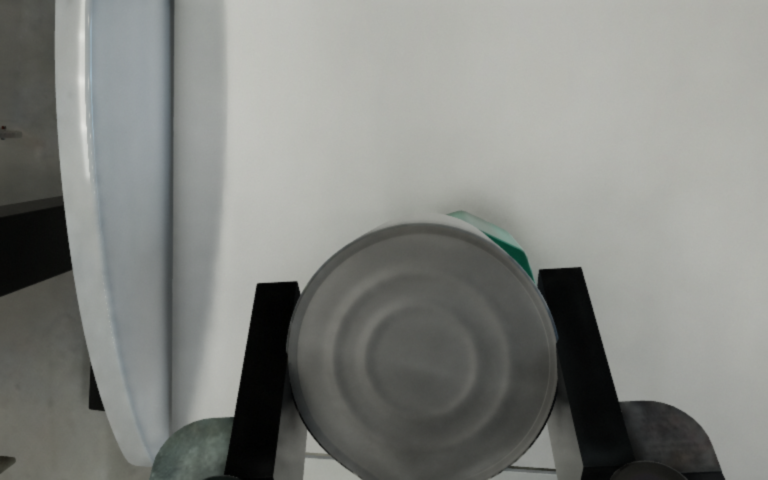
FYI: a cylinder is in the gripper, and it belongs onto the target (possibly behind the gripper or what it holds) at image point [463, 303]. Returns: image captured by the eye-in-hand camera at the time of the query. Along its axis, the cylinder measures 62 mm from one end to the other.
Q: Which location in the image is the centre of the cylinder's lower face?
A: (426, 301)
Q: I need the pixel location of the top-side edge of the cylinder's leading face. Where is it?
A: (426, 212)
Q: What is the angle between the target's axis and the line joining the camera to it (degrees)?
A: 13°
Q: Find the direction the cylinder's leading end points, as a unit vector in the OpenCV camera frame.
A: [0.07, -0.07, 1.00]
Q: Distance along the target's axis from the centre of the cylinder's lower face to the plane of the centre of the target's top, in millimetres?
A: Hard to tell when looking along the axis: about 4 to 24 mm. A look from the side would settle it.
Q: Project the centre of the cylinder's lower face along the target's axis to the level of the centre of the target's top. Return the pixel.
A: (426, 288)
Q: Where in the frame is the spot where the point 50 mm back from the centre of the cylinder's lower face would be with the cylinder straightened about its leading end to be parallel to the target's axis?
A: (425, 366)
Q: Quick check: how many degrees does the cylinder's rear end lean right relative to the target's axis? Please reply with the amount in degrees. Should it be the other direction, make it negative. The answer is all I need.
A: -1
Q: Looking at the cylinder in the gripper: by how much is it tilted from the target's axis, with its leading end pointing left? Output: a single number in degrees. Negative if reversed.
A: -1
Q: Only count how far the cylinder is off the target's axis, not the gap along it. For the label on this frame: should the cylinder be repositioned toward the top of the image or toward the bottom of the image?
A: Bottom
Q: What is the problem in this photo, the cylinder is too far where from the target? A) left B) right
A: A
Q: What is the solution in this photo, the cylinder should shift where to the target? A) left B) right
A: B
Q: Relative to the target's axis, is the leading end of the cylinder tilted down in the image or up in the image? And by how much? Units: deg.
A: down, 4°
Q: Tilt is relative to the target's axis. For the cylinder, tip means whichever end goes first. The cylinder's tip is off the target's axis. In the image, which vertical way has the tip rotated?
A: Down
